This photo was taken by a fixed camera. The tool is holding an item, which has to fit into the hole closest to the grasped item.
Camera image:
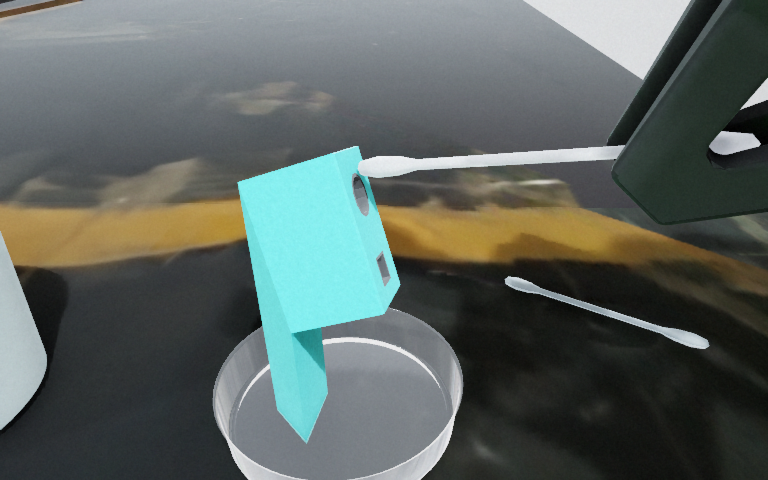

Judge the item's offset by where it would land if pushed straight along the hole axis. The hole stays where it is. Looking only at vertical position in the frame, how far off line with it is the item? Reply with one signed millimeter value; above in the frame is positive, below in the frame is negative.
+6.1 mm
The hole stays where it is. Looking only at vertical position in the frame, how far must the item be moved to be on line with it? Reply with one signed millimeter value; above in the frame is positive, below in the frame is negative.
-6.1 mm
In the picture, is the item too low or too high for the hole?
It's too high in the picture.
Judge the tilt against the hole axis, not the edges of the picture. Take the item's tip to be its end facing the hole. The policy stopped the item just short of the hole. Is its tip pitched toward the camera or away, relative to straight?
Its tip is pitched away from the camera.
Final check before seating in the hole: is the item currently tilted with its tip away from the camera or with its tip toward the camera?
It is tilted with its tip 15° away from the camera.
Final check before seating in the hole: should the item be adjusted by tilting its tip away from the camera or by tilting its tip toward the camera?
It should be adjusted by tilting its tip 15° toward the camera.
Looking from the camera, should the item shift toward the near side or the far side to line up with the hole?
Near side
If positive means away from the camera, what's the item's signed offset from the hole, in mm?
+2.1 mm
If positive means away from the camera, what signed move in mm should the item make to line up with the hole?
-2.1 mm
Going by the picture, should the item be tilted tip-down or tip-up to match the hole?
tip-down
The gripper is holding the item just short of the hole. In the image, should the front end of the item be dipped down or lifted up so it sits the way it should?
down
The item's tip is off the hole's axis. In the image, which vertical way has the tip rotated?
Up
